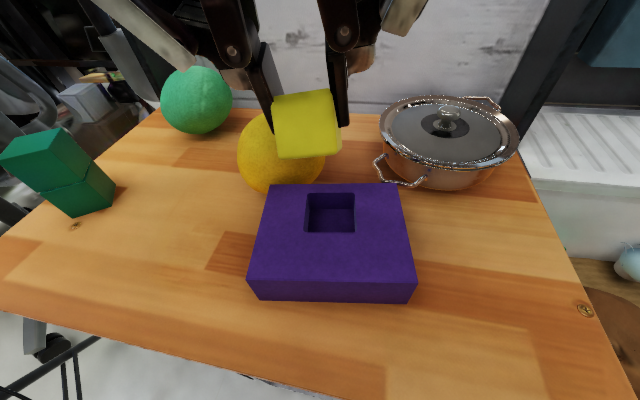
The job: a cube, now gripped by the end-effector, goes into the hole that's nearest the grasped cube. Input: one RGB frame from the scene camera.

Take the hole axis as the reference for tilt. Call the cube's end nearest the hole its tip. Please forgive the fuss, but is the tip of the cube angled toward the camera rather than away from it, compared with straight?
Yes
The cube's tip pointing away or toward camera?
toward
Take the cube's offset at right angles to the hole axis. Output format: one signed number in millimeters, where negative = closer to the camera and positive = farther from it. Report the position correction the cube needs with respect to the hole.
-11.6
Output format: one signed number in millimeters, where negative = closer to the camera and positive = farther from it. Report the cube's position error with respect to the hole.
11.6
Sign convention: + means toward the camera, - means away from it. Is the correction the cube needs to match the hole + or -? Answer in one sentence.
The correction is +.
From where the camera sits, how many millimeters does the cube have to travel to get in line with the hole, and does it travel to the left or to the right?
7.0 mm, to the right
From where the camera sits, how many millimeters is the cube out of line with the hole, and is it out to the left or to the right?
7.0 mm, to the left
